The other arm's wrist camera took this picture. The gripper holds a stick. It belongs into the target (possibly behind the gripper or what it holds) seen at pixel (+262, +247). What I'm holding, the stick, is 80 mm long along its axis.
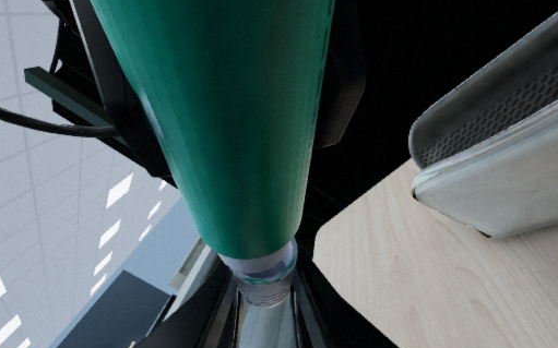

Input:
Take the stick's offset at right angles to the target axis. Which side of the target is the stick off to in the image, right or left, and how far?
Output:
Left, 2.4 mm

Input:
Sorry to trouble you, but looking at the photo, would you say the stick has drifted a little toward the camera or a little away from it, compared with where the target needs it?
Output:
toward

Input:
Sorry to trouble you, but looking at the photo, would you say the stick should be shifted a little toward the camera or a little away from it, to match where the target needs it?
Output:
away
